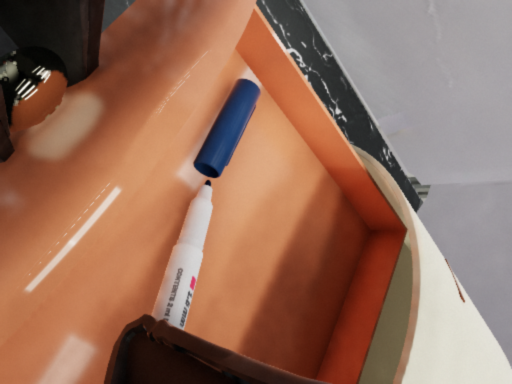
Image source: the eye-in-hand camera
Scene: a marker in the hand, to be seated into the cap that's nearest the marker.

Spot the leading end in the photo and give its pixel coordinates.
[208, 180]
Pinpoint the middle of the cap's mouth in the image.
[206, 170]
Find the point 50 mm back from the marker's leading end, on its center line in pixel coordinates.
[173, 300]
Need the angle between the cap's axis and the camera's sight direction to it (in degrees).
66°
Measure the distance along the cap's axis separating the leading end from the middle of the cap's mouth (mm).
3 mm
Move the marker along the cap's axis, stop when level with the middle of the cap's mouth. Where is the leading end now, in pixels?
[211, 174]
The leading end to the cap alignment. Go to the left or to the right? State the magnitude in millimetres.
left, 2 mm
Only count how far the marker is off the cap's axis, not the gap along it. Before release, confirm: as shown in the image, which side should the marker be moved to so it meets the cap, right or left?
Left
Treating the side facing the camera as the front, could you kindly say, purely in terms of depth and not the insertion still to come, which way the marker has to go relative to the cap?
Toward the front
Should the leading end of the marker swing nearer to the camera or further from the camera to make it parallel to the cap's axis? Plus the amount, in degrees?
nearer, 21°
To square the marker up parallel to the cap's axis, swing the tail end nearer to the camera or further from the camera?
further
